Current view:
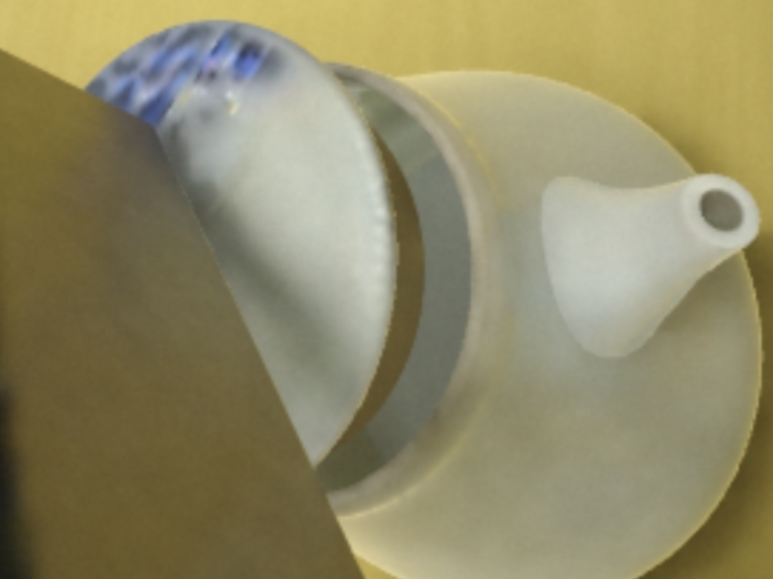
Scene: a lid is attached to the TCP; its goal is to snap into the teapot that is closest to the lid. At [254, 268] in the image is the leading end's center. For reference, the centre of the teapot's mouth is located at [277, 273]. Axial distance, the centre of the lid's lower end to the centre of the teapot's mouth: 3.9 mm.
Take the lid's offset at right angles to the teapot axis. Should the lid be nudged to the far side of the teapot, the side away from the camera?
No

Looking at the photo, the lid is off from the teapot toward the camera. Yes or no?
No

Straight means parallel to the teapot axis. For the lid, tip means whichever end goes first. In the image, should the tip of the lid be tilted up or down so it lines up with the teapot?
down

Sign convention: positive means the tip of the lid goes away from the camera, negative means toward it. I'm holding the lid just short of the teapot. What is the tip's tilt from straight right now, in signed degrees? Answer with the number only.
2

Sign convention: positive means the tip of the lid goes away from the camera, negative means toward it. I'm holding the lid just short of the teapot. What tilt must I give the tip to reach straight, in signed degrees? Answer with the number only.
-2

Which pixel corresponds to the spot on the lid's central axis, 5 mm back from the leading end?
[231, 264]

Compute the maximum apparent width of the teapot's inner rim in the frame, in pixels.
424

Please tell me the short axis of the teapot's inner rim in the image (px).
330

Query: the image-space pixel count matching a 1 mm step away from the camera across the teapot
5.7

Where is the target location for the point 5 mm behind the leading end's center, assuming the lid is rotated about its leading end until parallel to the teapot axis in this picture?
[230, 262]

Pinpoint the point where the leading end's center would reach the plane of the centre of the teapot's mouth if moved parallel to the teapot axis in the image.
[272, 272]

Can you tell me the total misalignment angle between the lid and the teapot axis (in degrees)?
3
